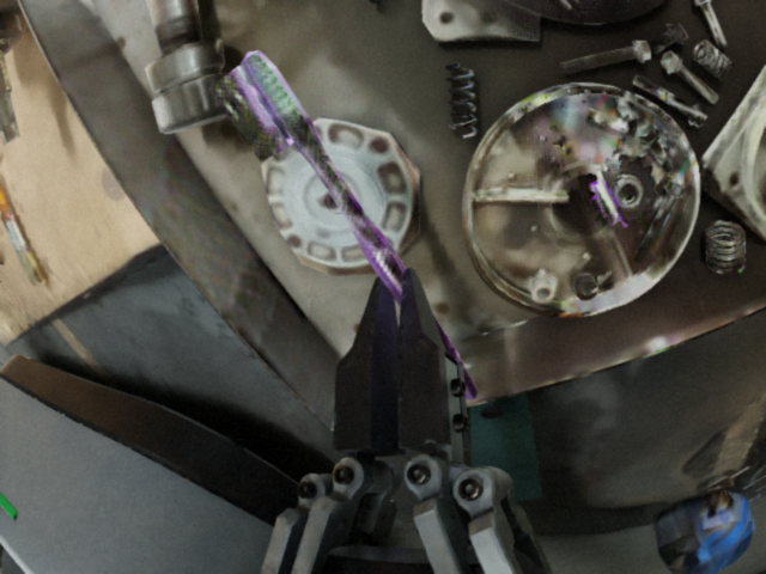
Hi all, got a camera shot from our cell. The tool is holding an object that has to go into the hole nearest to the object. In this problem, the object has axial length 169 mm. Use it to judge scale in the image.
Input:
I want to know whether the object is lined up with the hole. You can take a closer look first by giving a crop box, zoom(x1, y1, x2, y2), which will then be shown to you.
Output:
zoom(460, 360, 580, 480)
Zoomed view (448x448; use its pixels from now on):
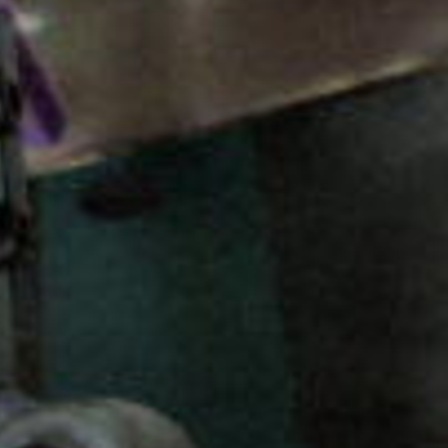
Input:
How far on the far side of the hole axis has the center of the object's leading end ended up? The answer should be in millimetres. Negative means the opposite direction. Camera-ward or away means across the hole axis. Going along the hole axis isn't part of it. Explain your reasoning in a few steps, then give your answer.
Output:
Leading end at (47, 142), hole at (116, 198)
Gap along the axis ≈ 15.3 mm
Pushed straight in, it lands at (70, 208)
Its miss has a component of 6.3 px away from the camera
Scale that way ≈ 5.62 px/mm
Offset = 6.3 / 5.62 = 1.1 mm
Answer: 1.1
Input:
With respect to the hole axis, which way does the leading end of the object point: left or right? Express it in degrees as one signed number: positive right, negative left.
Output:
7
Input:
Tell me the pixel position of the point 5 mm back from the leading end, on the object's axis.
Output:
(36, 124)
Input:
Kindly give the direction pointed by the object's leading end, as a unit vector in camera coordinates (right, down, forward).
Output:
[0.47, 0.68, 0.56]
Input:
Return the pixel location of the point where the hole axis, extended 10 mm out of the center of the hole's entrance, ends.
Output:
(103, 156)
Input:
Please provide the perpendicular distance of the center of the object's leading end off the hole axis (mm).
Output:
6.5 mm
